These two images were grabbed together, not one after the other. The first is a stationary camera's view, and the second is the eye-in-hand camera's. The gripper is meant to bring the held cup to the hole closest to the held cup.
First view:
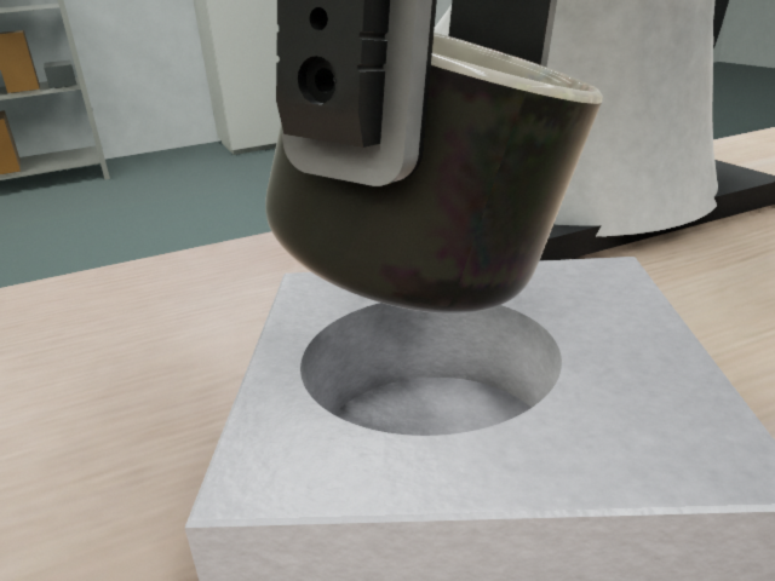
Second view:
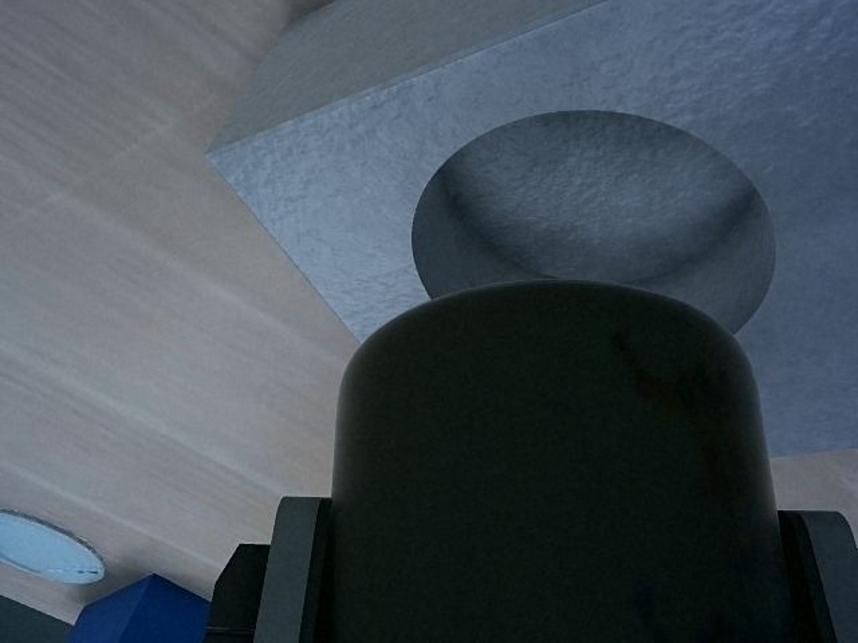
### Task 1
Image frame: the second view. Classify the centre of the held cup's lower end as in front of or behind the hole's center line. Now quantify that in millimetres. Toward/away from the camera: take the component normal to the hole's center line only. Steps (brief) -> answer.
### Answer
The second view: leading end at [540, 357], hole at [584, 264]
The first view: leading end at [392, 258], hole at [429, 353]
Let g be the gap along the axis, d the offset away from the second view's camera, and s the offset to the right in the second view
s ≈ -5.1 mm
In the second view it looks 13.9 mm out along the axis: 0.68 g + 0.73 d + 0.02 s = 13.9
In the first view it looks 20.8 mm out along the axis: 0.85 g - 0.24 d + 0.47 s = 20.8
Solving: g = 25.9 mm, d = -4.9 mm
=> in front, 4.9 mm

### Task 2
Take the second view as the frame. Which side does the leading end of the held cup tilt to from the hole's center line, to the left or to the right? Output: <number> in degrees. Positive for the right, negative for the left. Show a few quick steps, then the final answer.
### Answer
Leading end at [540, 357]
30 mm back along its center line: [551, 572]
If it were straight, that would be at [514, 546]
The difference has a component of 39.6 px to the right
At about 8.16 px/mm, that's 39.6 / 8.16 = 4.9 mm
Its rear end leans asin(4.9 / 30) = 9° that way, so its leading end points to the left
=> -9

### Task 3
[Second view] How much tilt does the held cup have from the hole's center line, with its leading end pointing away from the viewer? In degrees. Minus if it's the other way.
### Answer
-16
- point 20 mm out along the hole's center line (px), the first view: [425, 277]
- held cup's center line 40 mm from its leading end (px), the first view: [448, 70]
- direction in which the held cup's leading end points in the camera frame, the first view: [-0.26, 0.87, 0.42]
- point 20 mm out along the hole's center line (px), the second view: [575, 354]
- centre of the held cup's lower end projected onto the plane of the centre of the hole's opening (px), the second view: [557, 239]
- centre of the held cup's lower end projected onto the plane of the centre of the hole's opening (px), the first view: [399, 360]

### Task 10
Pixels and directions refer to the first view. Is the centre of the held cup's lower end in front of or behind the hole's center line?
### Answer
in front
